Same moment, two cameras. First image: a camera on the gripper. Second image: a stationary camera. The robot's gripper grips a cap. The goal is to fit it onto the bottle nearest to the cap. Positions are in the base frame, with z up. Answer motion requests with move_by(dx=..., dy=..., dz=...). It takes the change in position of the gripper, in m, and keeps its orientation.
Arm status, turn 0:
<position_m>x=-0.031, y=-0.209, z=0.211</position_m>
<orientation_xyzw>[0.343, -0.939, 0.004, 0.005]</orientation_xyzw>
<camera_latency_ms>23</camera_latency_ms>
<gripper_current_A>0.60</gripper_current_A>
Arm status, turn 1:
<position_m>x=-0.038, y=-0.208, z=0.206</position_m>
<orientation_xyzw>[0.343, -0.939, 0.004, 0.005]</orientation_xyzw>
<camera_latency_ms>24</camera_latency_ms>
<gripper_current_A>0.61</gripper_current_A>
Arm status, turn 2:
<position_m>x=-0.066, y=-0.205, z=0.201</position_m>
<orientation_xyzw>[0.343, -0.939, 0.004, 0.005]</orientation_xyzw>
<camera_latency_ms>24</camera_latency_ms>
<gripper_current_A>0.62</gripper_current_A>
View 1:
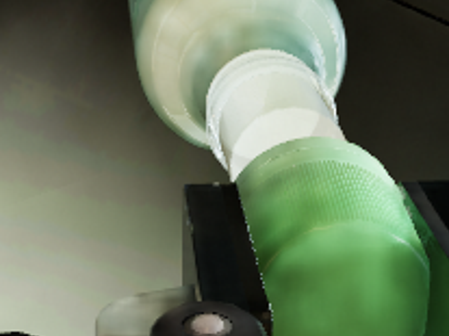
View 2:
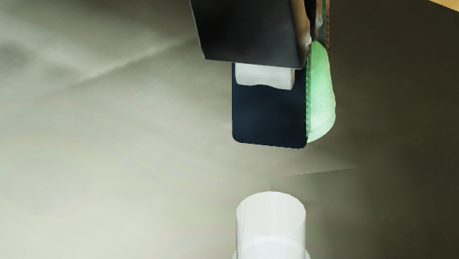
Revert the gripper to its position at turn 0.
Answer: move_by(dx=0.035, dy=-0.004, dz=0.010)
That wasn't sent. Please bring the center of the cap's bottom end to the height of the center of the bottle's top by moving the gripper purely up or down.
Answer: move_by(dx=0.000, dy=0.000, dz=-0.033)
